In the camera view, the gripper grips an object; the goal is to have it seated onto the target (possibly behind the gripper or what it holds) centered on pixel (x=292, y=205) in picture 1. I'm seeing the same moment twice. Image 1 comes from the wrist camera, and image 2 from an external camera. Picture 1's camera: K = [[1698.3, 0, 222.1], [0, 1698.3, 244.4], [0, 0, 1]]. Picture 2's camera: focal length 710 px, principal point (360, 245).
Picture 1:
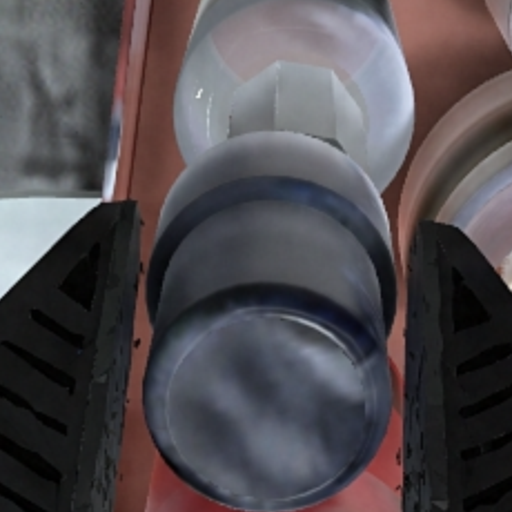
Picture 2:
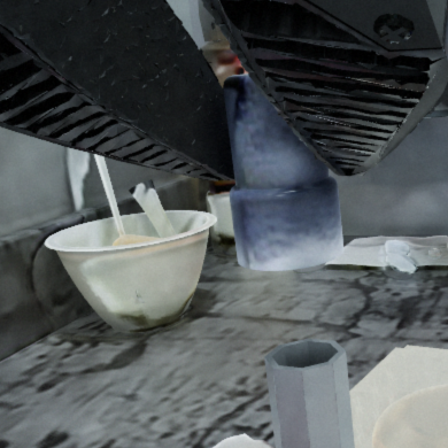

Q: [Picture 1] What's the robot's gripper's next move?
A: Shift the object 1.7 mm right and 2.8 mm farther from the camera. Then push it straight on.
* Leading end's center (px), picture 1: (273, 242)
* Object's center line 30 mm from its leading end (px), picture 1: (267, 379)
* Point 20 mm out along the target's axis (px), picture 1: (291, 272)
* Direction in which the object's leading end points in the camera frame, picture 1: [0.04, -0.34, 0.94]
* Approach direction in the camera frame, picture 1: [0.04, -0.33, 0.94]
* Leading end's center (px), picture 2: (291, 254)
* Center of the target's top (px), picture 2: (304, 353)
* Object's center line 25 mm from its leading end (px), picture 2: (276, 127)
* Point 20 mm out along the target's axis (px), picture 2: (294, 258)
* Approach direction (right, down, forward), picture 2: [0.08, 0.97, 0.25]
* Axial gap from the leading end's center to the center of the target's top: 19.9 mm
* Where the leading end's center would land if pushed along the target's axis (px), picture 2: (301, 348)
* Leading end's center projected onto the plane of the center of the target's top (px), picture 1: (276, 178)
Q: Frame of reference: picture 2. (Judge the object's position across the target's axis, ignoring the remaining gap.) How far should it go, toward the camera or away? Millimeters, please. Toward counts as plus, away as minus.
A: +3.2 mm
